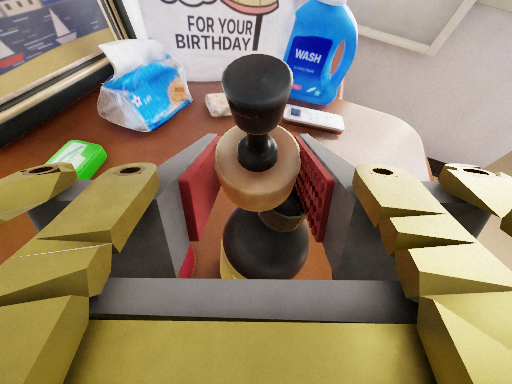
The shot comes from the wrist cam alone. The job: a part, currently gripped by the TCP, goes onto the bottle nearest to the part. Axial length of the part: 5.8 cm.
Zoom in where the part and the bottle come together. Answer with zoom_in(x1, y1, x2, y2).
zoom_in(90, 0, 350, 260)
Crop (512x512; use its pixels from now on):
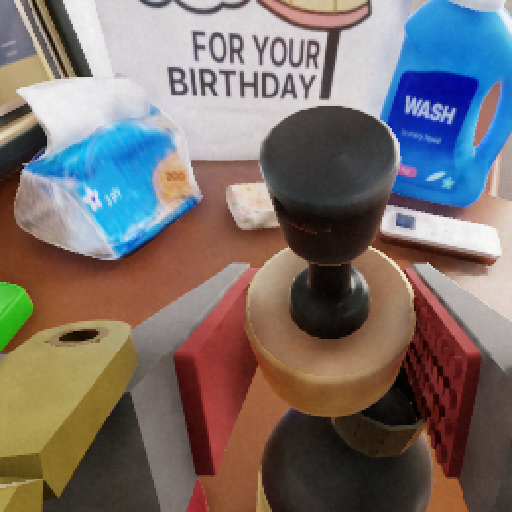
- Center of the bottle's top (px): x=390, y=384
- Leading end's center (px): x=329, y=351
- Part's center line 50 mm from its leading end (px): x=329, y=196
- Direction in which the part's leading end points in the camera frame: [0.01, 0.40, 0.92]
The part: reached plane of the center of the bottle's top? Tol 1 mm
No
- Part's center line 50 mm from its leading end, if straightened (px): x=379, y=160
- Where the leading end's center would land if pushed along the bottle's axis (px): x=321, y=382
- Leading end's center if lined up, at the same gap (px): x=405, y=353
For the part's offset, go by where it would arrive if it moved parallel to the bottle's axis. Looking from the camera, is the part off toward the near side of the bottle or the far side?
Near side
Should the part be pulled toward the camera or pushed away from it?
pushed
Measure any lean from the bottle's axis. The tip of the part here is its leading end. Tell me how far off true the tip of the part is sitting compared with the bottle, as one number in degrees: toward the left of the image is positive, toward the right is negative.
-5°
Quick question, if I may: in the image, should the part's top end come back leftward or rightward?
It should come back 5° rightward.
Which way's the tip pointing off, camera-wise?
Away from the camera.
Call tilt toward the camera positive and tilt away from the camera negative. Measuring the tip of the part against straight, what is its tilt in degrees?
-14°
